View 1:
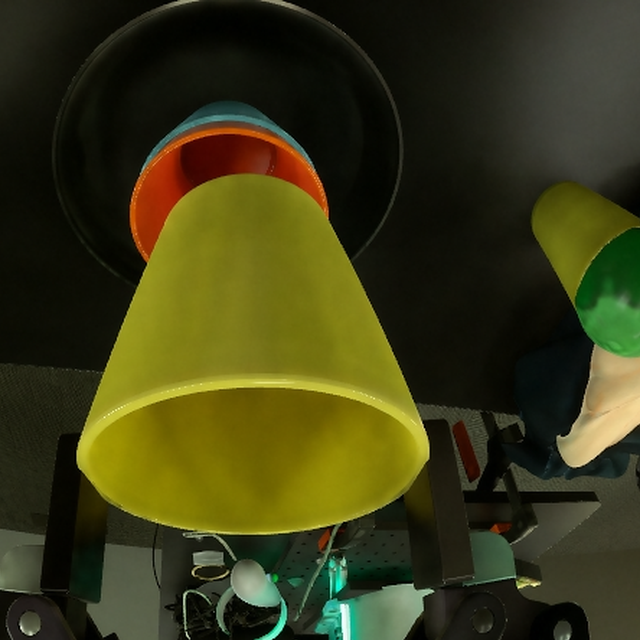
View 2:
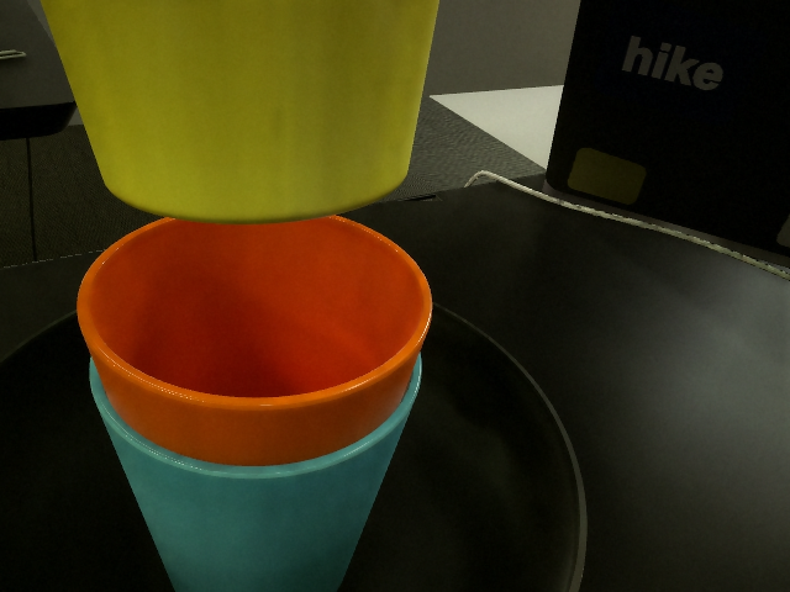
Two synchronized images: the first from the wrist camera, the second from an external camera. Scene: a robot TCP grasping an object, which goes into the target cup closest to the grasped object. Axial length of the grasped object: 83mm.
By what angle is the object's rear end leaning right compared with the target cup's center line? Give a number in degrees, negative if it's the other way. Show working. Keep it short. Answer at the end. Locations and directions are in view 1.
Leading end at [246, 243]
50 mm back along its center line: [251, 363]
If it were straight, that would be at [253, 342]
The difference has a component of 1.9 px left
At about 3.97 px/mm, that's 1.9 / 3.97 = 0.5 mm
Its rear end leans asin(0.5 / 50) = 1° that way, so its leading end points right
Answer: -1
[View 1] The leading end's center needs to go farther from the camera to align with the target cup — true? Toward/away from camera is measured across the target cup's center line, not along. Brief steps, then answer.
View 1: leading end at [246, 243], target cup at [229, 221]
View 2: leading end at [261, 173], target cup at [264, 284]
Let g be the gap along the axis, d the offset away from view 1's camera, and s the offset to the right in view 1
s ≈ 6.0 mm
In view 1 it looks 7.1 mm out along the axis: 0.45 g + 0.89 d - 0.03 s = 7.1
In view 2 it looks 20.9 mm out along the axis: 0.82 g + 0.48 d - 0.31 s = 20.9
Solving: g = 32.6 mm, d = -8.3 mm
Answer: Yes
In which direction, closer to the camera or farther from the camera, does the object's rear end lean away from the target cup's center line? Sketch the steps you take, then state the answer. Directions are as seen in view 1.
If it were straight, the object would be seen about 29° from end-on
It's seen about 38° from end-on
Its rear end leans 38 - 29 = 9° farther from the camera, so its leading end points closer to the camera
Answer: Farther
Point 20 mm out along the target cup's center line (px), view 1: [229, 246]
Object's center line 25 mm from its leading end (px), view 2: [251, 31]
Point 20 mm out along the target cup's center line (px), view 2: [265, 206]
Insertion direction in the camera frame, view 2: [-0.12, 0.81, 0.57]
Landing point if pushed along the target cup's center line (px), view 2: [260, 310]
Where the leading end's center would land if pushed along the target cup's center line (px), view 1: [244, 202]
